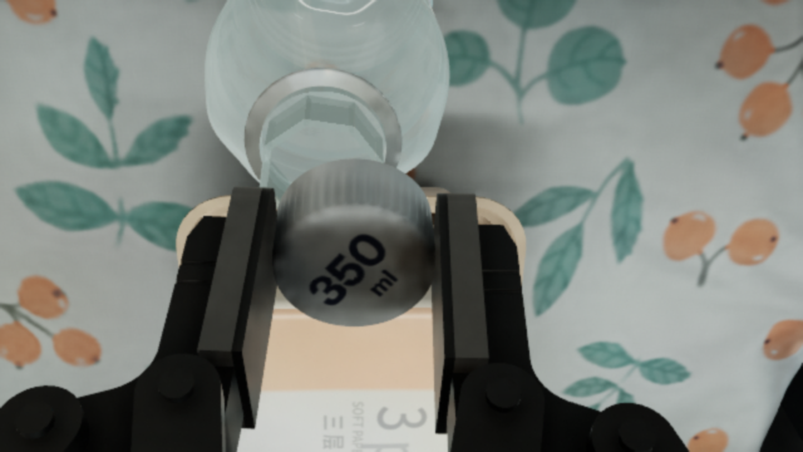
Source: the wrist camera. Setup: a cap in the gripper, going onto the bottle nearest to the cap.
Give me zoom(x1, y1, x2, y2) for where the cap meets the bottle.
zoom(160, 20, 520, 380)
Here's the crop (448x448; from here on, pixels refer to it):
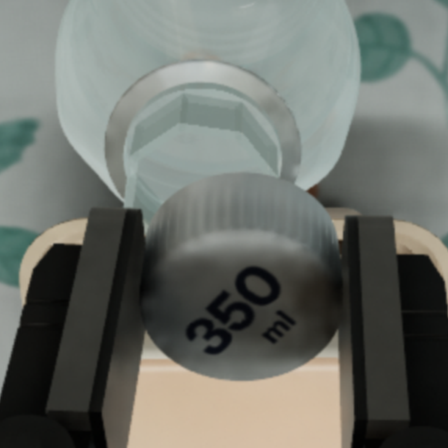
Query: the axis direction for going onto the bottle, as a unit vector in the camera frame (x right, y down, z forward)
[-0.04, -0.52, 0.85]
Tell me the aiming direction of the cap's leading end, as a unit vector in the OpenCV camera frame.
[-0.04, -0.63, 0.77]
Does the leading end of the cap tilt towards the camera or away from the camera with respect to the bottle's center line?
towards
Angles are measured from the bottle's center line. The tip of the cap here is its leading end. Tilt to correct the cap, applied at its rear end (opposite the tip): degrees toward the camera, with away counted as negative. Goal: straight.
8°
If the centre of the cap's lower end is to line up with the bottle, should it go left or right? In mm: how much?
left, 7 mm
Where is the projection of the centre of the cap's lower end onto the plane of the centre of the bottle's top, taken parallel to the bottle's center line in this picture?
[242, 232]
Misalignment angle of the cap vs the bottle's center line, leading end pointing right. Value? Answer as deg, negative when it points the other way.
-1
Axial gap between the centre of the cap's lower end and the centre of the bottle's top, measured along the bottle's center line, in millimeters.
5 mm
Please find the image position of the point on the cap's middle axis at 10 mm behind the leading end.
[242, 293]
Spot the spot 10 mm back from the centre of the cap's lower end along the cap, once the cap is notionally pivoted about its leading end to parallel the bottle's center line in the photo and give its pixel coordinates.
[241, 285]
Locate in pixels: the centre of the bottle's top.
[200, 194]
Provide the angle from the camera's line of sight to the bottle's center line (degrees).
28 degrees
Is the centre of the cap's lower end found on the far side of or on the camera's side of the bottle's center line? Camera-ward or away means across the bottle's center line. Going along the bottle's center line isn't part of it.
far side
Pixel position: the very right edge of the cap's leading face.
[338, 253]
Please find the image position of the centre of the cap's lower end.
[242, 250]
